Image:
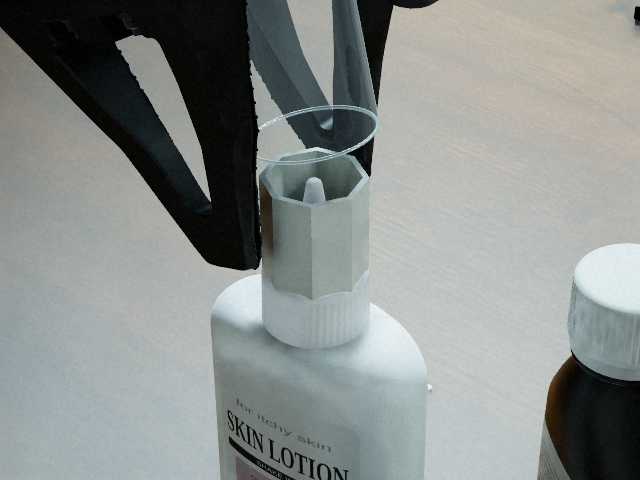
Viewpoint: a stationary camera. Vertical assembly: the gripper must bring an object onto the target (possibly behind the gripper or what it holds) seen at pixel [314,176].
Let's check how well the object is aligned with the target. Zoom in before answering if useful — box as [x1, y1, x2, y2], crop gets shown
[100, 0, 450, 350]
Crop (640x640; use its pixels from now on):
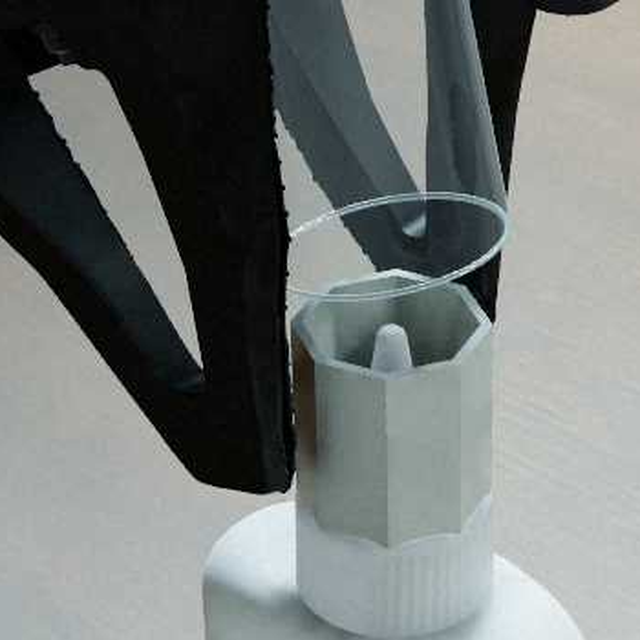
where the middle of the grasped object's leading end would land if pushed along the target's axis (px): (390, 325)
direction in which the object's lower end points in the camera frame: [0.18, 0.88, 0.44]
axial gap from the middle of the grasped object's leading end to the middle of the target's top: 11.6 mm
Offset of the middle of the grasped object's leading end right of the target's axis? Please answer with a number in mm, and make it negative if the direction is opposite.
-0.2
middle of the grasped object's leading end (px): (389, 247)
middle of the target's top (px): (391, 323)
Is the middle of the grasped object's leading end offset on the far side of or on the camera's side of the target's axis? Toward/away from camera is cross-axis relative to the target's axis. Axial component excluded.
camera's side
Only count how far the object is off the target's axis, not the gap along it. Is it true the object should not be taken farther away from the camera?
No
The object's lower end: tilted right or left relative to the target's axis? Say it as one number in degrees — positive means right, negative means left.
9.6
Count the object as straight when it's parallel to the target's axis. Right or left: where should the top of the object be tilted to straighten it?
right
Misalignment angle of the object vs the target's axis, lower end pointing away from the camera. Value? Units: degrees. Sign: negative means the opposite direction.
-8.7
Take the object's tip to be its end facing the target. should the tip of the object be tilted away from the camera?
yes
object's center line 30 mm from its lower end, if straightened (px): (386, 32)
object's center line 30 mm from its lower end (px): (344, 21)
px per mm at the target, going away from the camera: 4.3
